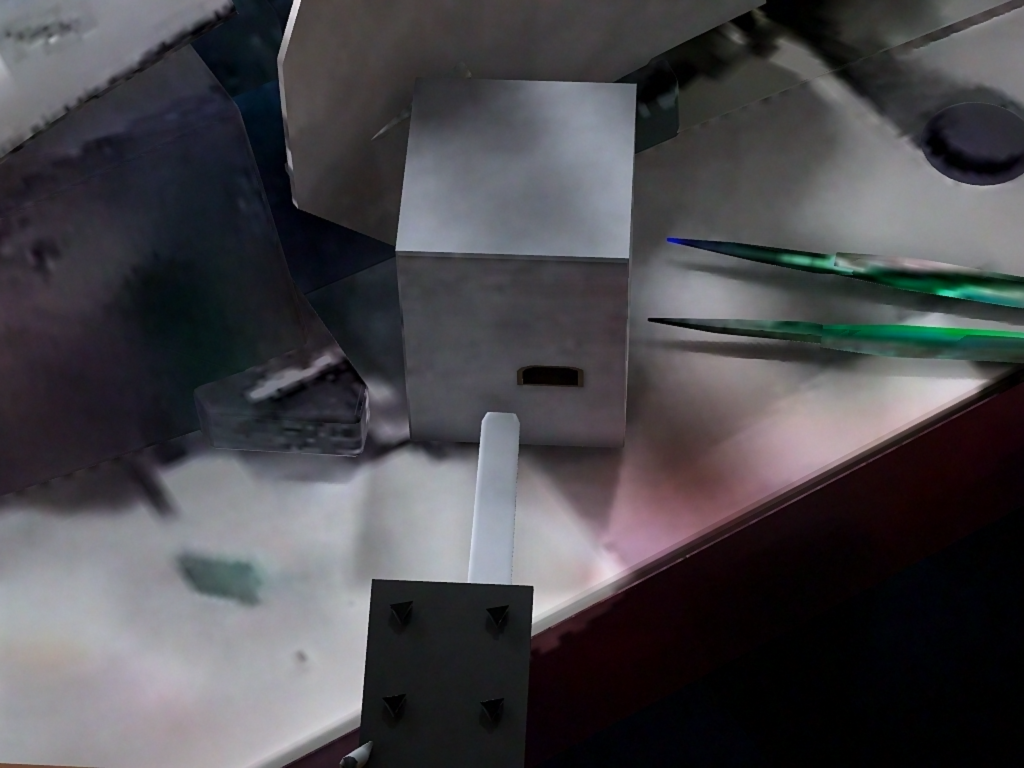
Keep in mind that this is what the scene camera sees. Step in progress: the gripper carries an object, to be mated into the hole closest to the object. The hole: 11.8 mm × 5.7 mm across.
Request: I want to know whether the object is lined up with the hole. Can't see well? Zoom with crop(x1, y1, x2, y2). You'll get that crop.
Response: crop(390, 310, 630, 550)
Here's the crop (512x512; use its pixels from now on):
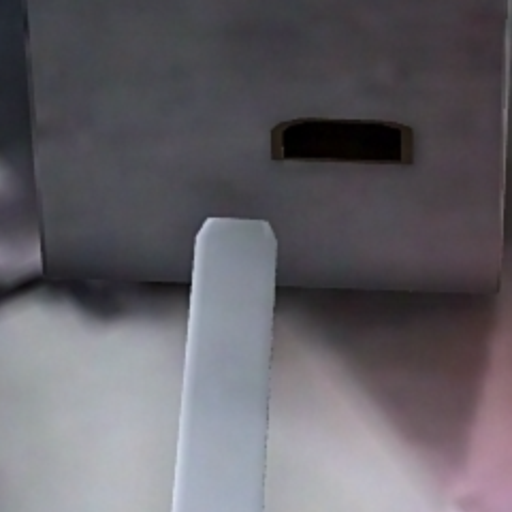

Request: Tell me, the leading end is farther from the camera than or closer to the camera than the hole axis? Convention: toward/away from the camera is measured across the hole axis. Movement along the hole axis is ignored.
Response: Farther

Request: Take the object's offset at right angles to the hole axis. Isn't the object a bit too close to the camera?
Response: No

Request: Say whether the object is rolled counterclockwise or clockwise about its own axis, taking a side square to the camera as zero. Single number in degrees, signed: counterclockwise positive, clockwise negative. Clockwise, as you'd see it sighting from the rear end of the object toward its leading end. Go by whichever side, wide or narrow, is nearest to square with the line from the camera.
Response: +3

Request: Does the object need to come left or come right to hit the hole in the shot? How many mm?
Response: Right, 9.7 mm

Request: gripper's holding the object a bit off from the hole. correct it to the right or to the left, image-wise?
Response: to the right

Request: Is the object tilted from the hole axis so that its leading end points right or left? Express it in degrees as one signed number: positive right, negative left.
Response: -1

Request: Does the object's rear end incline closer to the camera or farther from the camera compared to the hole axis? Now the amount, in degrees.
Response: 16° farther

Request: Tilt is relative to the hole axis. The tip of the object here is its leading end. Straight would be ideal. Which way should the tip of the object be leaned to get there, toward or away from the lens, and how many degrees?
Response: Away from the lens, 16°

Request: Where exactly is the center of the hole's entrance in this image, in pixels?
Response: (341, 140)

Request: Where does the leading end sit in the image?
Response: (237, 221)

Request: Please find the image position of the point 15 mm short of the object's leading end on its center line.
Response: (229, 364)

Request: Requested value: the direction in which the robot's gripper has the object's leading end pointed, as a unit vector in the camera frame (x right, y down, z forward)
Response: [0.05, -0.92, 0.38]

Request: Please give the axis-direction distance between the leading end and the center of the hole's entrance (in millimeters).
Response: 8.7

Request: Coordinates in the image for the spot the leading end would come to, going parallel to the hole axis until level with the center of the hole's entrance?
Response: (243, 153)

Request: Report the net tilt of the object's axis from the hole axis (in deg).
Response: 16

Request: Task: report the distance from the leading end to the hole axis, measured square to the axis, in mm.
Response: 10.2
